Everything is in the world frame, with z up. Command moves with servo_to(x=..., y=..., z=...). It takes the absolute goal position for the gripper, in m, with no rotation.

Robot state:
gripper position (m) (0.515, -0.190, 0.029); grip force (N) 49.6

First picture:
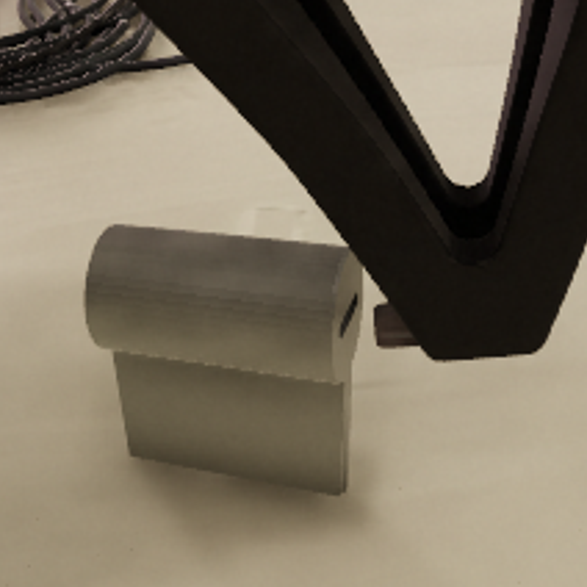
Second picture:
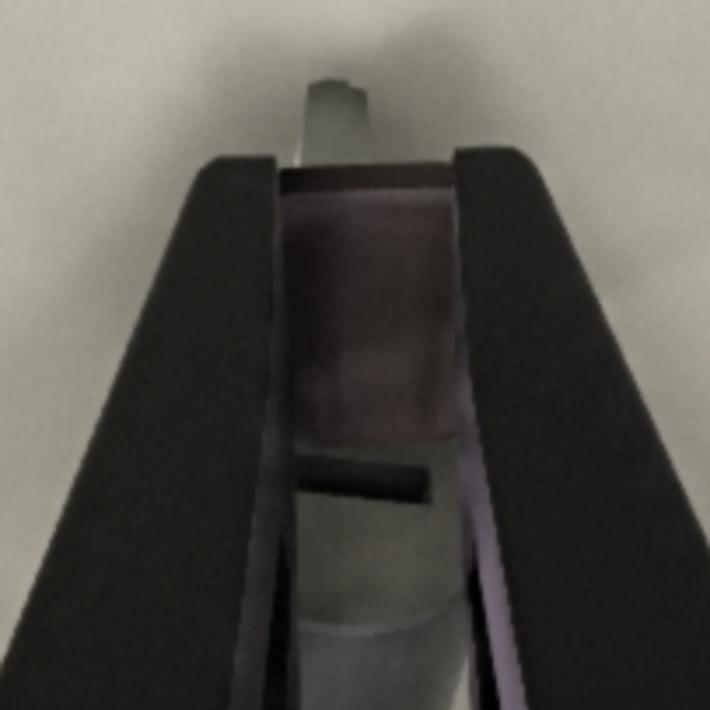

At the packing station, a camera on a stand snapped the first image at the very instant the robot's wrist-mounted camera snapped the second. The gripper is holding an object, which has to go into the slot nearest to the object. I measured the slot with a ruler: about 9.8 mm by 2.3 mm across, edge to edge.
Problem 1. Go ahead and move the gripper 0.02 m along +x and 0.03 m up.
servo_to(x=0.535, y=-0.190, z=0.059)
